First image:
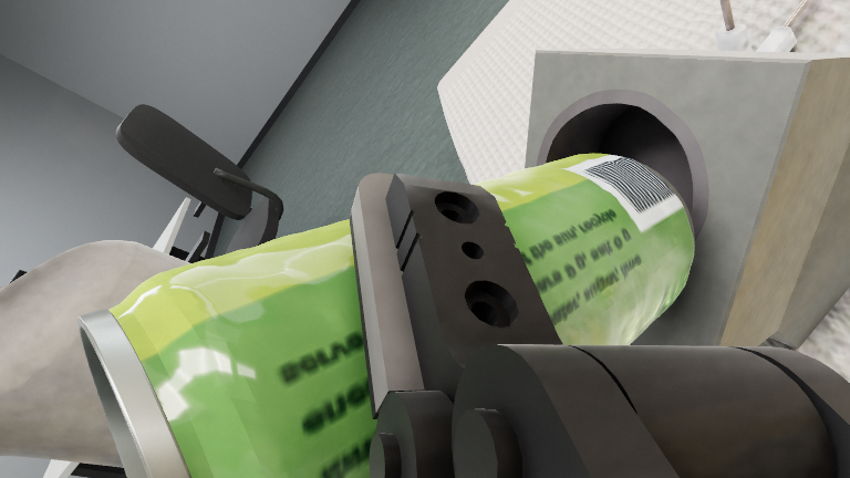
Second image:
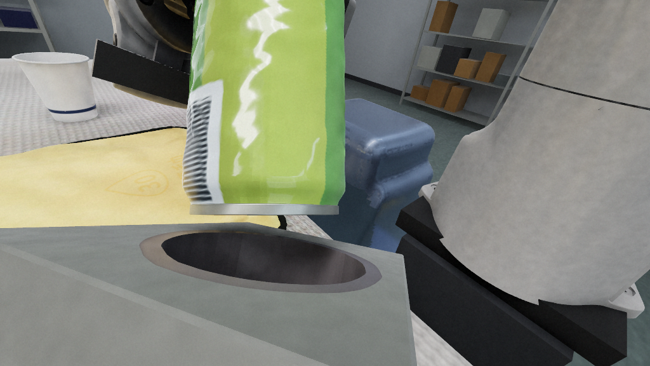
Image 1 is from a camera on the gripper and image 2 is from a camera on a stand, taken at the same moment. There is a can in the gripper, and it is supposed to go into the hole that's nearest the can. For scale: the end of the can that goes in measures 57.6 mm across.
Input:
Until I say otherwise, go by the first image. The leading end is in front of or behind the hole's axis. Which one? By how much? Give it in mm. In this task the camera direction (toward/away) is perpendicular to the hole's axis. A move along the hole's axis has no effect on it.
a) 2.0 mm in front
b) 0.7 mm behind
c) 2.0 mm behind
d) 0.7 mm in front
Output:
a

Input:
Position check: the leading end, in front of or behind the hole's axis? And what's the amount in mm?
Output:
in front, 2.0 mm

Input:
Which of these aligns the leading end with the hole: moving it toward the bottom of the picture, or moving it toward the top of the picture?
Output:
up

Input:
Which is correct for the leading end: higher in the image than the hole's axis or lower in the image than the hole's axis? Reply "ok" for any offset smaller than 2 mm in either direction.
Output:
lower

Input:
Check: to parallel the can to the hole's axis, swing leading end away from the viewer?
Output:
no

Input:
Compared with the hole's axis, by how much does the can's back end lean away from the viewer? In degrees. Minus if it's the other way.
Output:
-8.6

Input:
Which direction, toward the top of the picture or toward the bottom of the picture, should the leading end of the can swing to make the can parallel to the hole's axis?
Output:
down

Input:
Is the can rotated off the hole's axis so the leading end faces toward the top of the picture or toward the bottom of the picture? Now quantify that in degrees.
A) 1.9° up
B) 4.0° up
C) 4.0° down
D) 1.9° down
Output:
B

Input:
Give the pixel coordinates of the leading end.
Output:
(609, 234)

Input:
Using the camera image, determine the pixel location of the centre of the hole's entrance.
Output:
(607, 188)

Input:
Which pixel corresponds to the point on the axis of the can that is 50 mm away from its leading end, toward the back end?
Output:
(522, 282)

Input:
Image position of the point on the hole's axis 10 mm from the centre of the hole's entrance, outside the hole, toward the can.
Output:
(589, 193)

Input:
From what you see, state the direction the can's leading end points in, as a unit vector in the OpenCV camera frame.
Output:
[0.72, -0.26, 0.65]

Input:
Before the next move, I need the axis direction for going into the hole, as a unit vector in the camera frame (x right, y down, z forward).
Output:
[0.82, -0.23, 0.52]

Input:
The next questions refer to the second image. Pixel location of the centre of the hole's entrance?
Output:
(272, 251)

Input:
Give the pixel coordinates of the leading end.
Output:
(268, 214)

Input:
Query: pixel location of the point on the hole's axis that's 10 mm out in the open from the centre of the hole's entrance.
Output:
(278, 218)

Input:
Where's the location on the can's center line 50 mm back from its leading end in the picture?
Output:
(272, 86)

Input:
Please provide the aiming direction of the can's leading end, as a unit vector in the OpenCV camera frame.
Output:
[0.00, 0.99, -0.12]

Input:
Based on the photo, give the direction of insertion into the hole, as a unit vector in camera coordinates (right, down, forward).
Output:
[-0.16, 0.98, -0.09]

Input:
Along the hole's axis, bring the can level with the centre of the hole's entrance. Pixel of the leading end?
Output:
(263, 241)

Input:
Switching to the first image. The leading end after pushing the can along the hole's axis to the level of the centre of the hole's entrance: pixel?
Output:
(626, 227)

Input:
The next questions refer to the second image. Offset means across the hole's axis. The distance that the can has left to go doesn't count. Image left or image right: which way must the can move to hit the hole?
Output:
Image right

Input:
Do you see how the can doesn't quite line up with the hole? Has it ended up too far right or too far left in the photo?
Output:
It's ended up too far left.
